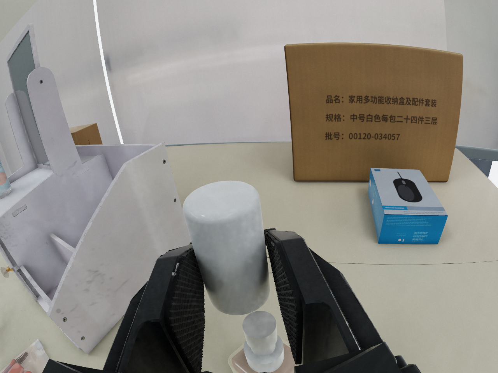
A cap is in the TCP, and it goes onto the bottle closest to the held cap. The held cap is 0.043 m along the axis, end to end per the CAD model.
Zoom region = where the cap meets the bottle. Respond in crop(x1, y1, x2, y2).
crop(160, 173, 360, 373)
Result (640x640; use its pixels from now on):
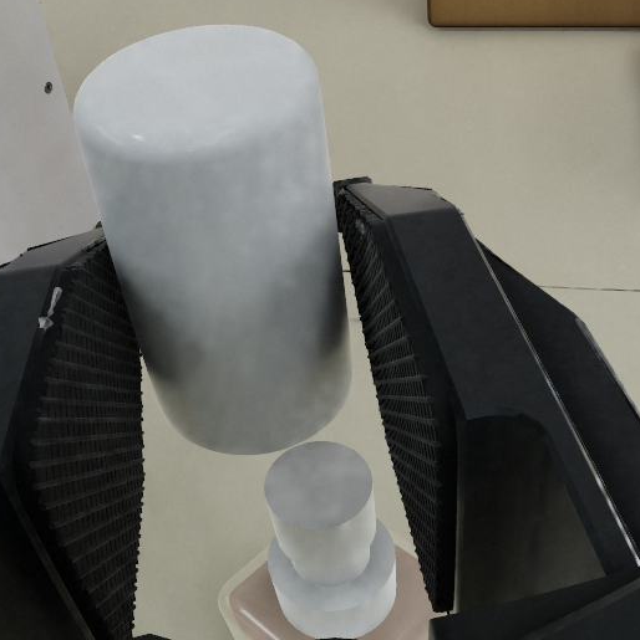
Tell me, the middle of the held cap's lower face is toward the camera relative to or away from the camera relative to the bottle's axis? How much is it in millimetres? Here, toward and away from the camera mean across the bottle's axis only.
Away, 5.7 mm
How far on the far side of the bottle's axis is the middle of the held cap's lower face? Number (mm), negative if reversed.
5.7
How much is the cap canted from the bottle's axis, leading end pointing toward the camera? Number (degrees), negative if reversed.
1
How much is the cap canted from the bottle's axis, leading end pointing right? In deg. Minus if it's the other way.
0
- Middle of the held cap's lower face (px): [254, 377]
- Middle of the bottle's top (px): [317, 480]
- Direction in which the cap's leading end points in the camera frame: [0.11, 0.89, 0.44]
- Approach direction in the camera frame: [0.12, 0.88, 0.47]
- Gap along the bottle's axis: 17.6 mm
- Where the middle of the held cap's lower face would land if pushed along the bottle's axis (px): [272, 454]
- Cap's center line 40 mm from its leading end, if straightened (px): [194, 101]
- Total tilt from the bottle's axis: 1°
